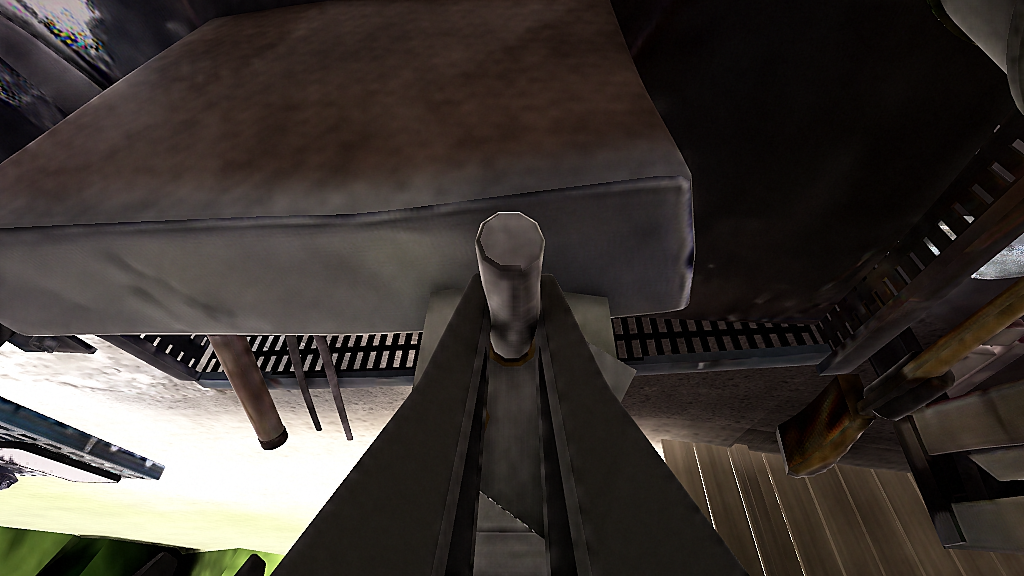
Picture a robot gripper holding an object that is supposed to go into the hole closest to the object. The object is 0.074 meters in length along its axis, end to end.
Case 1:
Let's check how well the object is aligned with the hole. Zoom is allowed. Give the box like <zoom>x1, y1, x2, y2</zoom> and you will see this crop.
<zoom>430, 190, 610, 370</zoom>
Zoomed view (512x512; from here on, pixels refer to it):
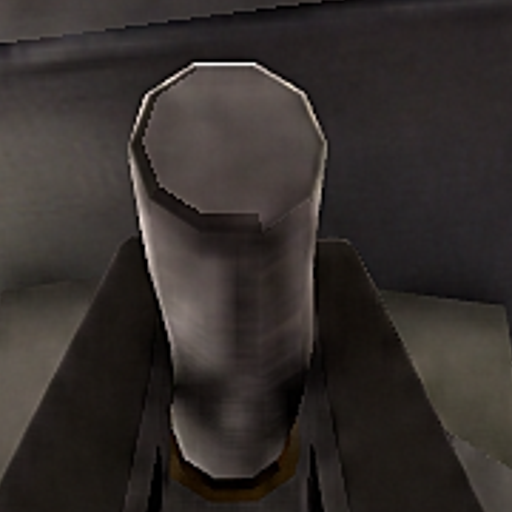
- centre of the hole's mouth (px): (230, 437)
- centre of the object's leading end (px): (230, 427)
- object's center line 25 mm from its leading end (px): (233, 379)
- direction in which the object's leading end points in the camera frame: [-0.01, 0.28, 0.96]
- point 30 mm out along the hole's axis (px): (237, 316)
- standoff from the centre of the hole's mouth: 0.5 cm
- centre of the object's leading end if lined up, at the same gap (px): (231, 422)
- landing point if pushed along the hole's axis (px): (229, 442)

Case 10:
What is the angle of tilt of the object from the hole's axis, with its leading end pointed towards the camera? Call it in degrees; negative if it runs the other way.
-11

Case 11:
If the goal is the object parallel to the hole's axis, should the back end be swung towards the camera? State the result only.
no

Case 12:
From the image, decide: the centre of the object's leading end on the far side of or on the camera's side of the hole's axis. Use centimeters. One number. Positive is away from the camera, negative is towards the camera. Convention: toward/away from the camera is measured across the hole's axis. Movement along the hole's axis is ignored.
-0.1
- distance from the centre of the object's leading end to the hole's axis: 0.1 cm
